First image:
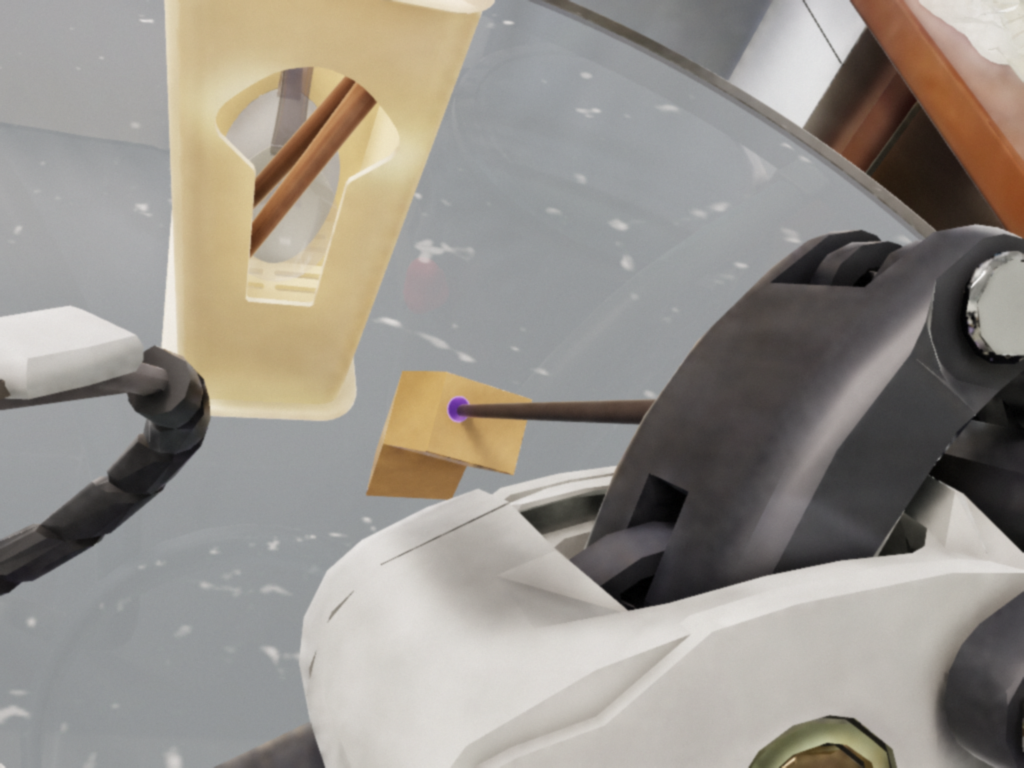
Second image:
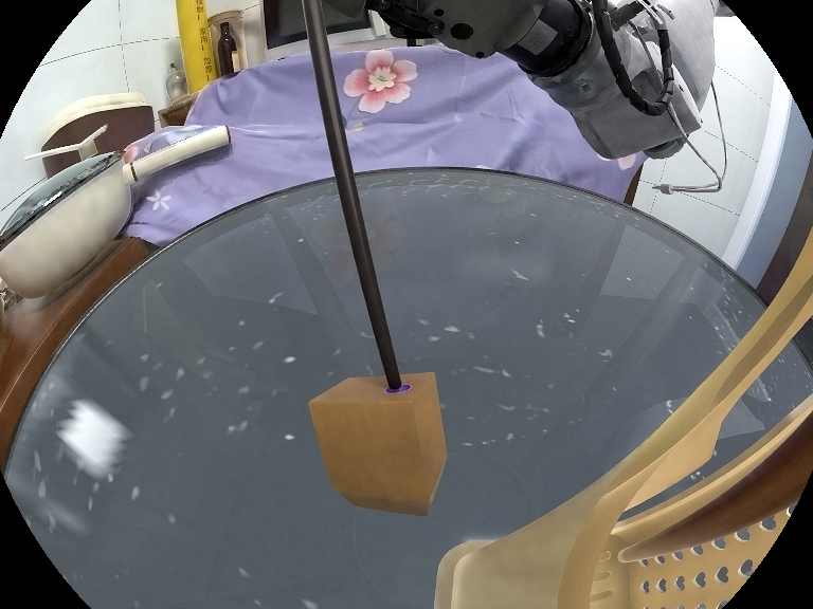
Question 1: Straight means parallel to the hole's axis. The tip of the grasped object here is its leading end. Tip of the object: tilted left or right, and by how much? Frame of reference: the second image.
Right by 4°
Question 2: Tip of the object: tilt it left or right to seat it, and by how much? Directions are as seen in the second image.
Left by 4°
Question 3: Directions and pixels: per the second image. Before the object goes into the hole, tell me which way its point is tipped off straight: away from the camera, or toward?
Away
